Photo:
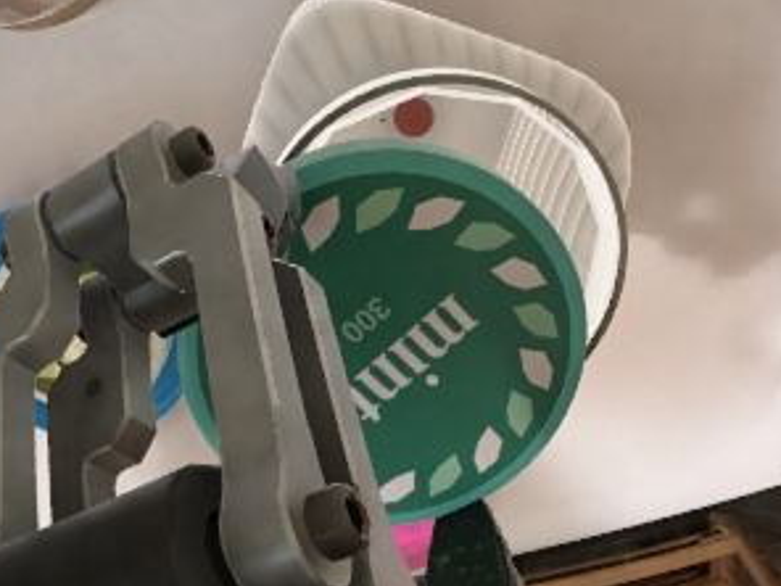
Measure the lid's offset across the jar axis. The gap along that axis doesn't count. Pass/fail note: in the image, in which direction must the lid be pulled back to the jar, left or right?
Right
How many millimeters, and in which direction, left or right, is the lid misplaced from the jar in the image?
17.5 mm, left
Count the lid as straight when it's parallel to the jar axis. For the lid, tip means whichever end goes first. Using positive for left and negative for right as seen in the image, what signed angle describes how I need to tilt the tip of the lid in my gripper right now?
-2°
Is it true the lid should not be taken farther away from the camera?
Yes
